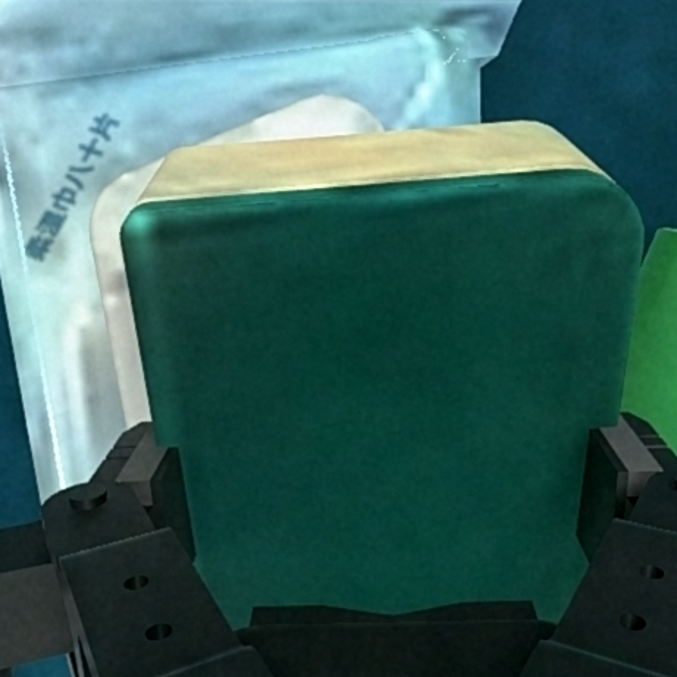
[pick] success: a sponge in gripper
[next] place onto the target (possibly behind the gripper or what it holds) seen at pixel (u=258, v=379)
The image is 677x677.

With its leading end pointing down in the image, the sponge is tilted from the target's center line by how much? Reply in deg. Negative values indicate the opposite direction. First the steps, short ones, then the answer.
Leading end at (377, 389)
30 mm back along its center line: (387, 477)
If it were straight, that would be at (383, 437)
The difference has a component of 42.0 px down in the image
At about 5.46 px/mm, that's 42.0 / 5.46 = 7.7 mm
Its tail end leans asin(7.7 / 30) = 15° that way, so its leading end points up in the image
So: -15
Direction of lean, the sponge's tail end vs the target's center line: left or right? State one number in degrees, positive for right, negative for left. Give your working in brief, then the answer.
Leading end at (377, 389)
30 mm back along its center line: (387, 477)
If it were straight, that would be at (383, 437)
The difference has a component of 4.5 px right
At about 5.79 px/mm, that's 4.5 / 5.79 = 0.8 mm
Its tail end leans asin(0.8 / 30) = 2° that way, so its leading end points left
So: 2
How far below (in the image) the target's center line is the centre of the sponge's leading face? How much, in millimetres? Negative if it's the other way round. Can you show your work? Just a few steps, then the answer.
Leading end at (377, 389), target at (258, 379)
Gap along the axis ≈ 18.5 mm
Pushed straight on, it lands at (374, 367)
Its miss has a component of 10.4 px up in the image
Scale that way ≈ 4.23 px/mm
Offset = 10.4 / 4.23 = 2.5 mm
So: -2.5
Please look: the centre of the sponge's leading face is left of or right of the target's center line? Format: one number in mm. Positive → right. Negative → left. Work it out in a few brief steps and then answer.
Leading end at (377, 389), target at (258, 379)
Gap along the axis ≈ 18.5 mm
Pushed straight on, it lands at (374, 367)
Its miss has a component of 115.7 px right
Scale that way ≈ 4.39 px/mm
Offset = 115.7 / 4.39 = 26.4 mm
So: 26.4
